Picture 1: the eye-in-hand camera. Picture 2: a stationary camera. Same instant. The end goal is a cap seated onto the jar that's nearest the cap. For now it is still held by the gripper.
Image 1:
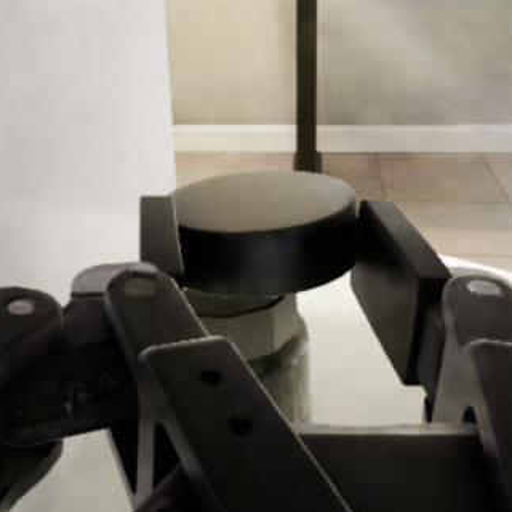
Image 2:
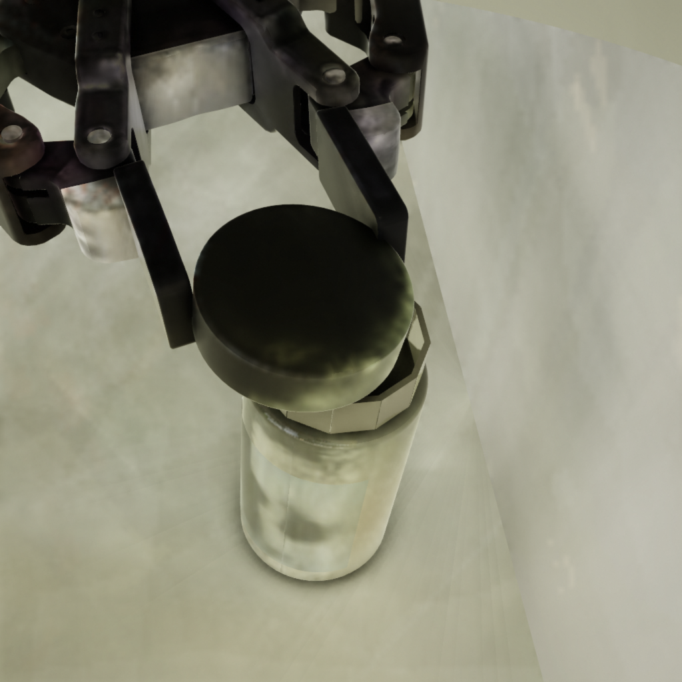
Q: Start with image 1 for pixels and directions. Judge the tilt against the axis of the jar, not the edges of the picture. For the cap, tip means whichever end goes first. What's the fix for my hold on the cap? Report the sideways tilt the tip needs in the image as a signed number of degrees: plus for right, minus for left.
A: -3.4°
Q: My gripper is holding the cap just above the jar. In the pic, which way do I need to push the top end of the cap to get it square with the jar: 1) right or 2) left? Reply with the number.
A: 1
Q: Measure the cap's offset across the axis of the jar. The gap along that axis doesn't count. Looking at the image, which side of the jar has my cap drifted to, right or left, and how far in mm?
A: Right, 10.3 mm
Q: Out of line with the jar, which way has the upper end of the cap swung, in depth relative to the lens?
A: Away from the lens
